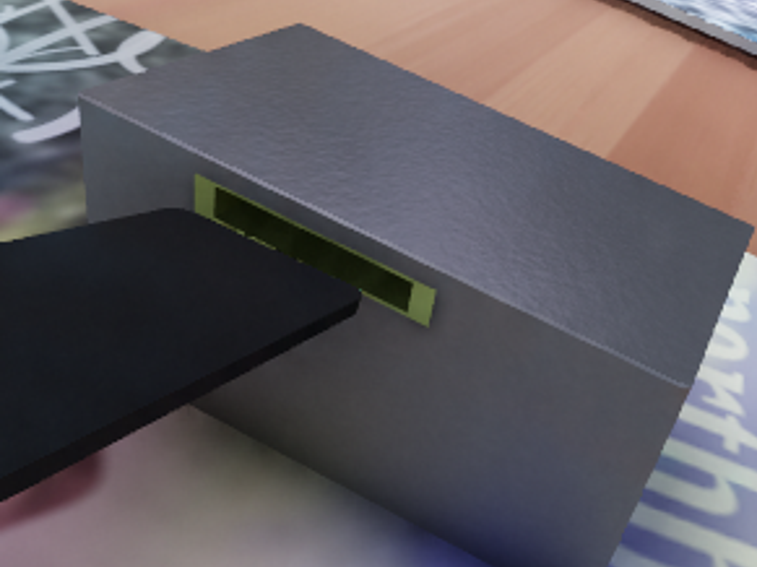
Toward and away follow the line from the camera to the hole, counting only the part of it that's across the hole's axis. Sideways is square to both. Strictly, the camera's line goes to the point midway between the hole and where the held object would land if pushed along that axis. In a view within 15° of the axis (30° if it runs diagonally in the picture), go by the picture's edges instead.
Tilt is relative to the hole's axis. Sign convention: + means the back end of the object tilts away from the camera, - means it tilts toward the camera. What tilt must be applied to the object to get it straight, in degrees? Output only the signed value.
+14.7

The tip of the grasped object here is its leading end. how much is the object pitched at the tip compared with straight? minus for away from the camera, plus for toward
-14.7°

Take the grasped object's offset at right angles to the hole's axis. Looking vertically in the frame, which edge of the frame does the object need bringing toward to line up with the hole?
The bottom edge

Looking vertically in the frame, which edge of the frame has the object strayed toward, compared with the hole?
The top edge

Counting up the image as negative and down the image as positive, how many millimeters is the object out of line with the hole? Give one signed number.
-2.0 mm

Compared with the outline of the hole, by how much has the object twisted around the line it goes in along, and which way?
Anticlockwise, 2.1°.

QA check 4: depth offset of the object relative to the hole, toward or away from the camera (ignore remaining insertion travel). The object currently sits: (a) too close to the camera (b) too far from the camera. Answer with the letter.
a

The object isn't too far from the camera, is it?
No, it isn't.

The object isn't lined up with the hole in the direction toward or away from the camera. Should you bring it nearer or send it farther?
Farther

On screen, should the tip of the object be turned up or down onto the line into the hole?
up

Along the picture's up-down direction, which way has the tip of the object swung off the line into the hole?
Downward

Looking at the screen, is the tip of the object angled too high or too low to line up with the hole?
Too low
